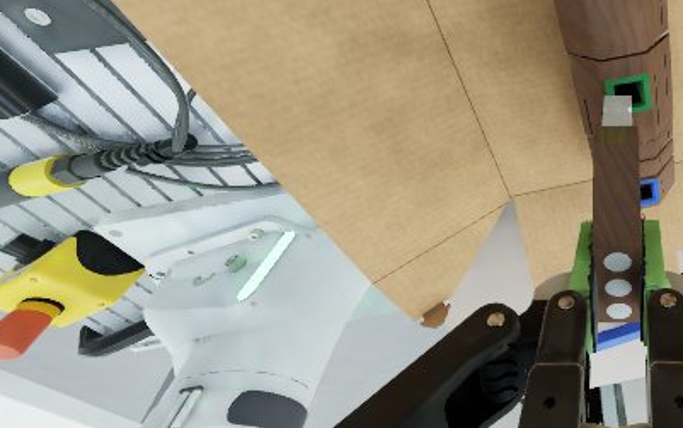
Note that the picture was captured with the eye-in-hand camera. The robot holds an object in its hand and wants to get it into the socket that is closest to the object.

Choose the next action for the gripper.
Swing the object's rear end 8° to the right and 8° away from the viewer, pivoting on its leading end. Turn it 6° anticlockwise, as seen from its rear end. Move the object 6 mm to the right and 2 mm away from the viewer. Then slide it straight in.
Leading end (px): (617, 103)
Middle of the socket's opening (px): (628, 95)
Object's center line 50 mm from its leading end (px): (616, 171)
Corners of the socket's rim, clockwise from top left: (612, 86), (642, 80), (644, 104), (616, 110)
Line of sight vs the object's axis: 28°
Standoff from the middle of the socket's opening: 7 mm
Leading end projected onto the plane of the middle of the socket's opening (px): (615, 95)
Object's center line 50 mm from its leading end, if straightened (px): (640, 181)
